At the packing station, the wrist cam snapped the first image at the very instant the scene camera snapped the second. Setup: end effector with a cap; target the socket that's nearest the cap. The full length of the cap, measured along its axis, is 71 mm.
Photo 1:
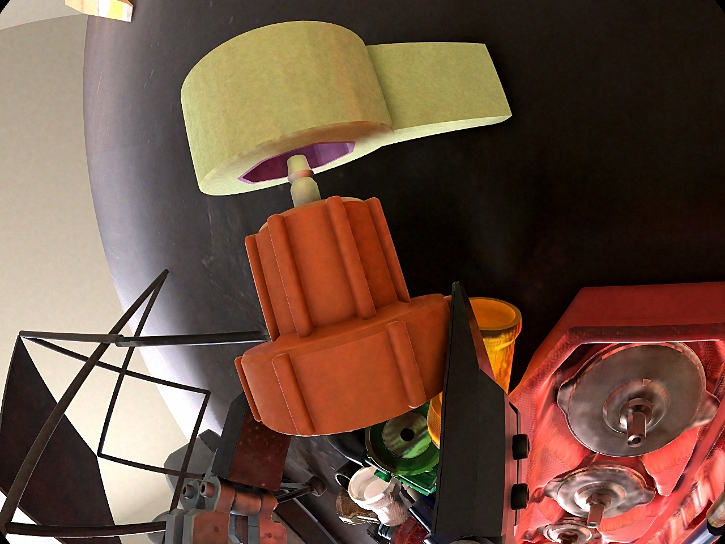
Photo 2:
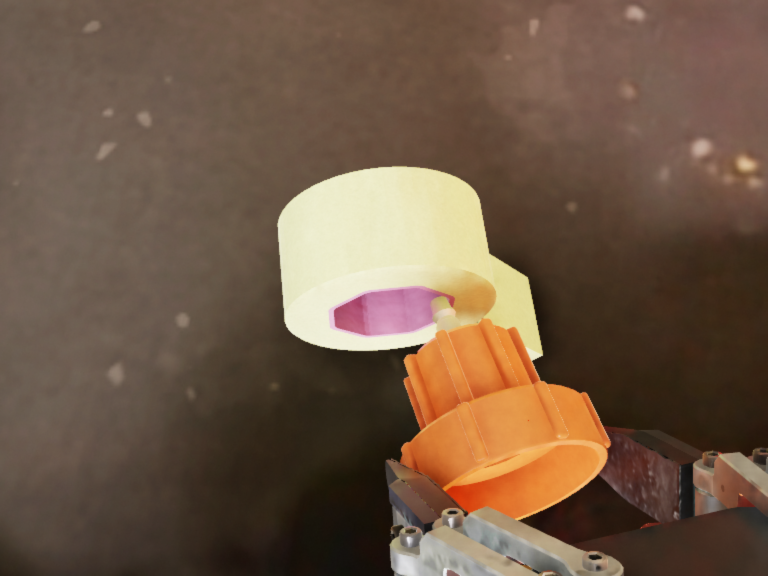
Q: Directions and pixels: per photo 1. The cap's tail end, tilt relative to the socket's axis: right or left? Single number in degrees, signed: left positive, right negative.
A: 1

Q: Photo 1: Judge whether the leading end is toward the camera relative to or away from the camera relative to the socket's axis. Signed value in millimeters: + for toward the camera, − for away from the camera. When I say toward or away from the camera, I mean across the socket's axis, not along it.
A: 20.7

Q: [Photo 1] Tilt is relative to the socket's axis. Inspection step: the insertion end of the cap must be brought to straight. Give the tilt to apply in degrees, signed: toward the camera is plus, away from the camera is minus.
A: 14°

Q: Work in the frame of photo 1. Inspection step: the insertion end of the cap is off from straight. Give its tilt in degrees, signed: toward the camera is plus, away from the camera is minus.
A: -14°
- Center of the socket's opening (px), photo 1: (297, 163)
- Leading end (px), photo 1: (296, 159)
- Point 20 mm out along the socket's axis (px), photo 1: (312, 213)
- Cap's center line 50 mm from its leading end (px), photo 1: (340, 317)
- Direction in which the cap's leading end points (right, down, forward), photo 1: [-0.29, -0.96, 0.06]
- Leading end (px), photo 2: (438, 301)
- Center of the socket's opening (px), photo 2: (391, 313)
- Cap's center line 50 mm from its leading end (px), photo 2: (489, 429)
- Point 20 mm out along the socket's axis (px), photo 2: (398, 366)
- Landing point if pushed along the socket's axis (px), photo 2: (437, 293)
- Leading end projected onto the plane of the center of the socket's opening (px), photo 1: (293, 150)

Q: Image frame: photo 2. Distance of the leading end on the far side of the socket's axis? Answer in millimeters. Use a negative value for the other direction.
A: -12.1

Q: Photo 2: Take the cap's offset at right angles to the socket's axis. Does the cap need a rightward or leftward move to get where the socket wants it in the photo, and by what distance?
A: Leftward, 16.8 mm

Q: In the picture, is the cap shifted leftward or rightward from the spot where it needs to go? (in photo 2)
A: It's shifted rightward.
